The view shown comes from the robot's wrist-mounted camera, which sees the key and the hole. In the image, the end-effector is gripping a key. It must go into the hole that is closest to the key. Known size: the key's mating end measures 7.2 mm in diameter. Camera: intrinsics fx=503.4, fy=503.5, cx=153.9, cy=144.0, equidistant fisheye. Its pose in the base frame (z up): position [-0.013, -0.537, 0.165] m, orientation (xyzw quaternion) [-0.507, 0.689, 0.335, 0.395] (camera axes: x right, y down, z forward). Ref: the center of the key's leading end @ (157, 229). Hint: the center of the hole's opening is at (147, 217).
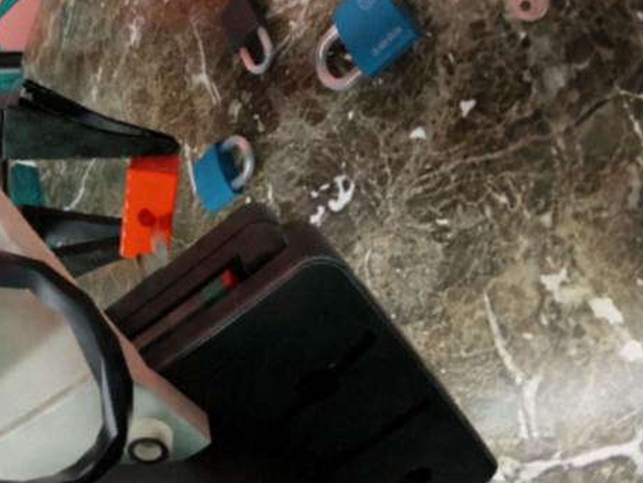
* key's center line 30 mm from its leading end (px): (161, 265)
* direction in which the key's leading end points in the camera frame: [-0.04, -0.25, 0.97]
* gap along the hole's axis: 2.3 mm
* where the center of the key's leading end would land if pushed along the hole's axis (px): (157, 227)
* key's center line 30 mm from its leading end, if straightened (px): (152, 266)

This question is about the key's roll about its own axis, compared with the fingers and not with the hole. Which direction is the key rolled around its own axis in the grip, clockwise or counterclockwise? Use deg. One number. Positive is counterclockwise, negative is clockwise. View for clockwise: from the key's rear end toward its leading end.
-1

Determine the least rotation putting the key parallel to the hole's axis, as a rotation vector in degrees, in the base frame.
[-5, 2, -1]

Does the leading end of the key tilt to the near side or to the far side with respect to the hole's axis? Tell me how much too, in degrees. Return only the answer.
far side, 2°

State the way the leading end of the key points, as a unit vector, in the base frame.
[0.45, 0.79, -0.43]

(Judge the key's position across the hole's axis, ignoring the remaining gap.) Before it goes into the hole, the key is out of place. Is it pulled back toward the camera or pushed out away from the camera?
Pushed out

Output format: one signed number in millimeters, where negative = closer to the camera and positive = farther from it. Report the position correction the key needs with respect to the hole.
-3.6

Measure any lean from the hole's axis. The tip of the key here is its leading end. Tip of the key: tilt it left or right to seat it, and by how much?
Right by 5°

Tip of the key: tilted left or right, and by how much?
Left by 5°

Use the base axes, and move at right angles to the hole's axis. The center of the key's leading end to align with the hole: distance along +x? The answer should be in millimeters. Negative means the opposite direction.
4.4

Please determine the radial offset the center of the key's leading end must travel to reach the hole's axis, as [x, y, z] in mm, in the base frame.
[4.4, -0.2, 3.5]
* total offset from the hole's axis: 5.6 mm
